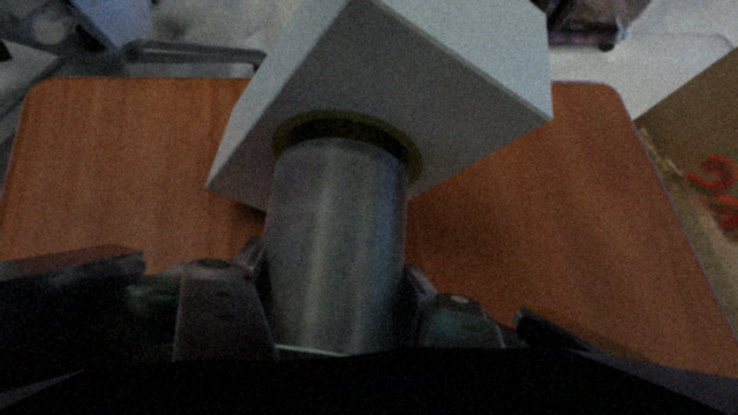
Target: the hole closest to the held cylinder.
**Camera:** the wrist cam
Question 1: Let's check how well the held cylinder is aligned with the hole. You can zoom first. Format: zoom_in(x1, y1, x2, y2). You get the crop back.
zoom_in(90, 25, 480, 415)
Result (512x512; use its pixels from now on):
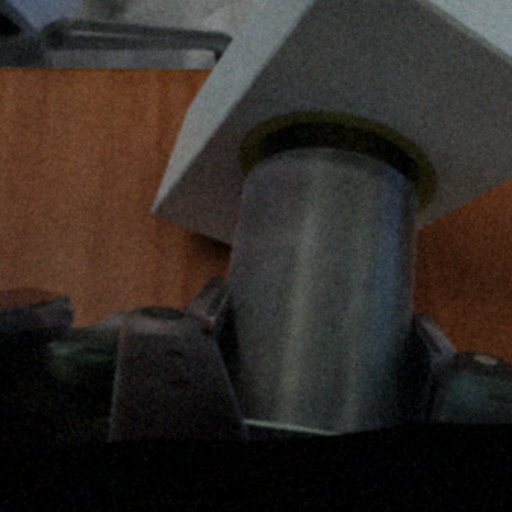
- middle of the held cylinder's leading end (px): (331, 199)
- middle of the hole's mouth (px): (337, 177)
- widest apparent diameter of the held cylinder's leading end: 174 px
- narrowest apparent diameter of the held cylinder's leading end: 91 px
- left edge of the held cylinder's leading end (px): (244, 186)
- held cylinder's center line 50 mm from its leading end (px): (307, 397)
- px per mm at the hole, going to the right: 3.8
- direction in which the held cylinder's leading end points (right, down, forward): [0.08, -0.88, 0.47]
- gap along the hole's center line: 8.6 mm
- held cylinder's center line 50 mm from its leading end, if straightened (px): (293, 394)
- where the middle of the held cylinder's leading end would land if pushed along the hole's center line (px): (337, 171)
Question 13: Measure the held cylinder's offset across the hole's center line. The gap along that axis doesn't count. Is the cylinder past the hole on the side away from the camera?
No
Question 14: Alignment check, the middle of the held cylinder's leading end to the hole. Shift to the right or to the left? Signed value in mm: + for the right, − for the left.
0.4
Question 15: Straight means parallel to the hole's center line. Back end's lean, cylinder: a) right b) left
a
